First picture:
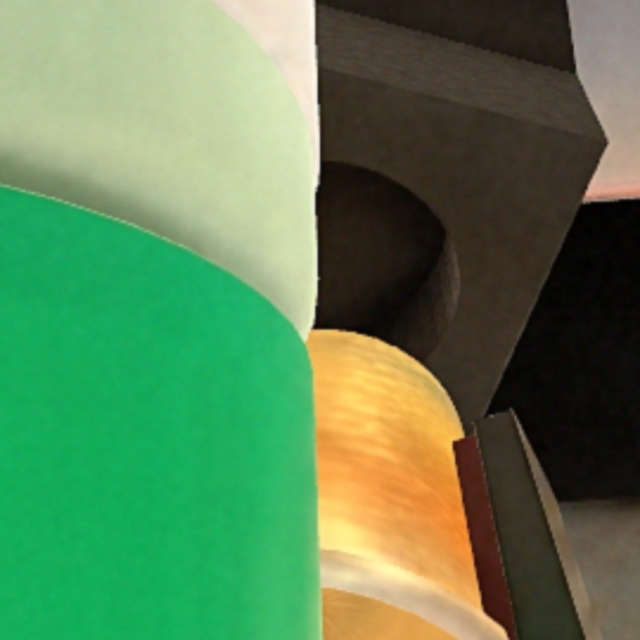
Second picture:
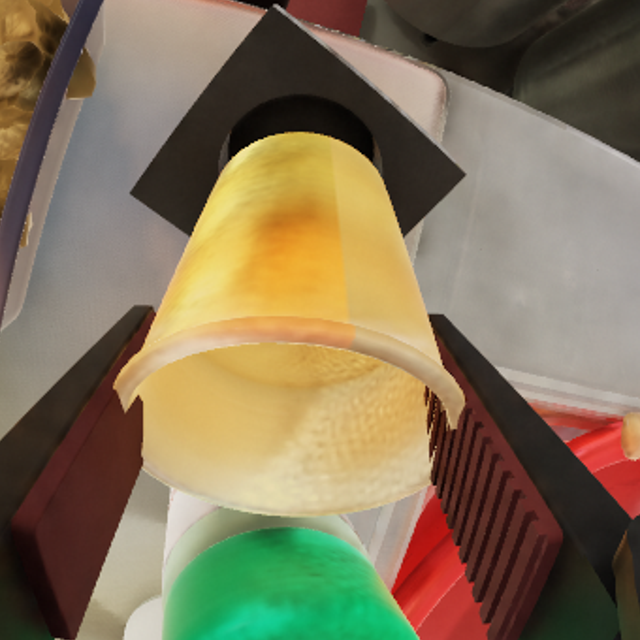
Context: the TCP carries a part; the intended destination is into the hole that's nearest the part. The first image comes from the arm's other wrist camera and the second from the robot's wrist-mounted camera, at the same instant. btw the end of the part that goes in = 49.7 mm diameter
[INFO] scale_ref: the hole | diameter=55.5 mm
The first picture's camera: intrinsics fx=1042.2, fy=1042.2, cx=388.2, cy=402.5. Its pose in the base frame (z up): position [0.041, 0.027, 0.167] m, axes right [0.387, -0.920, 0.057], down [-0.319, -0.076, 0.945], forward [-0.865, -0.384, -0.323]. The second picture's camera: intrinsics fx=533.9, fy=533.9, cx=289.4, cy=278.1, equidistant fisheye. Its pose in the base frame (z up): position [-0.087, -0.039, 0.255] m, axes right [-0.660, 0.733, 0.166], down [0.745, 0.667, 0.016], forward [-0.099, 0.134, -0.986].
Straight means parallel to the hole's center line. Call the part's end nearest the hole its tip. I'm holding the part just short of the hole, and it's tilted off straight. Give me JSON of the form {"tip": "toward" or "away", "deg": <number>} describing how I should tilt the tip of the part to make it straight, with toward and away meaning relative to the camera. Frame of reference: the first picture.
{"tip": "toward", "deg": 12}

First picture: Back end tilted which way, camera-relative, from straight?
Toward the camera.

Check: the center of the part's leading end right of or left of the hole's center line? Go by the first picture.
right

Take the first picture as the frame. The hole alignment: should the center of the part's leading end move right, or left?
left

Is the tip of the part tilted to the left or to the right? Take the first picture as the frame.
The tip is tilted to the right.

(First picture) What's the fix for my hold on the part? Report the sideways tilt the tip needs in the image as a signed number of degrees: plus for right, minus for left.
-4°

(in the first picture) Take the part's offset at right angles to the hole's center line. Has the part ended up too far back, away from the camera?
Yes
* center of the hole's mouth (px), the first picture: (317, 290)
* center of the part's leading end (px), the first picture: (327, 449)
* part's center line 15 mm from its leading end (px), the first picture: (320, 499)
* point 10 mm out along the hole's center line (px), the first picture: (316, 320)
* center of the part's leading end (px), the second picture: (300, 207)
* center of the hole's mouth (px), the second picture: (300, 175)
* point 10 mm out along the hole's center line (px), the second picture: (300, 185)
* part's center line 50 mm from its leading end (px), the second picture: (292, 354)
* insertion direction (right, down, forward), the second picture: [0.03, -0.50, 0.86]
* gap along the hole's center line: 40 mm
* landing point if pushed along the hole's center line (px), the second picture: (301, 161)
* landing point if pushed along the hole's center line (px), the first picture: (326, 311)
